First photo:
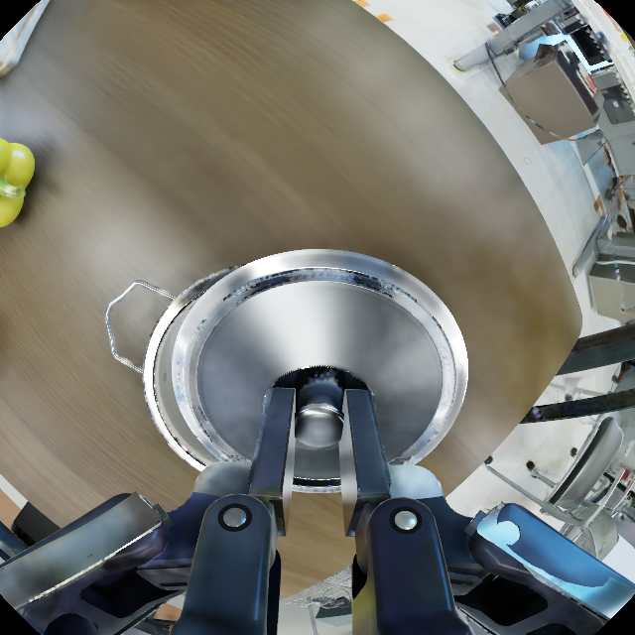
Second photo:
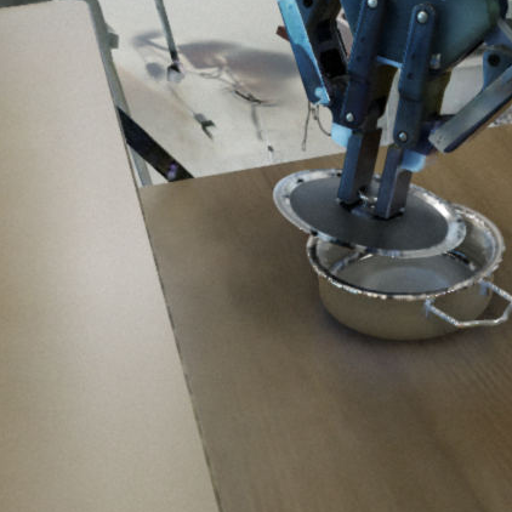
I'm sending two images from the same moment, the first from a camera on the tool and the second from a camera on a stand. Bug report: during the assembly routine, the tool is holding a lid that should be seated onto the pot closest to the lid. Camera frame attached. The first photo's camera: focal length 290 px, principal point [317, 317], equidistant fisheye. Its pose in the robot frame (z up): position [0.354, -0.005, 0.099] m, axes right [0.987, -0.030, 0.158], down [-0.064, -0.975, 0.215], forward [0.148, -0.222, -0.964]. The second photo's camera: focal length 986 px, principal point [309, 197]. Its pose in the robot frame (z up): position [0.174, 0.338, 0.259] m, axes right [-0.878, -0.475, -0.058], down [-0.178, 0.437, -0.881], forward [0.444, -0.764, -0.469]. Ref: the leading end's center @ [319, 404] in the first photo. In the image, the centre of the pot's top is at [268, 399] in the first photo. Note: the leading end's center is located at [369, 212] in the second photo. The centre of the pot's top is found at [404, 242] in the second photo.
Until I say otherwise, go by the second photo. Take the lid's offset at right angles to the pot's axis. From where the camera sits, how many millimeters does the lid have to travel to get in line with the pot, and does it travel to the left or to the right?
17.6 mm, to the right

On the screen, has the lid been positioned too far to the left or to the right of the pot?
It has been positioned too far to the left.

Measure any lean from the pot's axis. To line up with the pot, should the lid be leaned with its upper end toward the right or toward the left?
Its upper end should be leaned toward the left.

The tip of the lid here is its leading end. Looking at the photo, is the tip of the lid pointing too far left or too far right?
It's pointing too far left.

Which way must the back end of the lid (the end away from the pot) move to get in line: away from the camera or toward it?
Toward it

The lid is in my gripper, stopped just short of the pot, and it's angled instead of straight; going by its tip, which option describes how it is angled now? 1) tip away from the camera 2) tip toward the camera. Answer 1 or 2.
2

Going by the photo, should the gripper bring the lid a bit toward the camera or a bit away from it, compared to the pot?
A bit toward the camera, 2.5 mm.

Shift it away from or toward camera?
Toward

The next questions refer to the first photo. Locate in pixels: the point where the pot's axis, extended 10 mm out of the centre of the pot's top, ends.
[268, 412]

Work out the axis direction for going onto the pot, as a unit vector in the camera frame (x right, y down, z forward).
[-0.16, -0.21, 0.96]

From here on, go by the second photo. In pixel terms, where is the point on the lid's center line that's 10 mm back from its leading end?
[373, 194]

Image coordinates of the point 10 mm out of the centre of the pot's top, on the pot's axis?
[404, 225]

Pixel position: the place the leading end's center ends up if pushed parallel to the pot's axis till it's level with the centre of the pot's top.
[370, 240]

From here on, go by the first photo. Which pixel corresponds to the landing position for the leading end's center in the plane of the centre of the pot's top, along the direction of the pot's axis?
[312, 383]

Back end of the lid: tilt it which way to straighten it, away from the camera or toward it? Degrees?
Toward the camera, 9°

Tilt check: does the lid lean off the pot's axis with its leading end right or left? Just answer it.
right
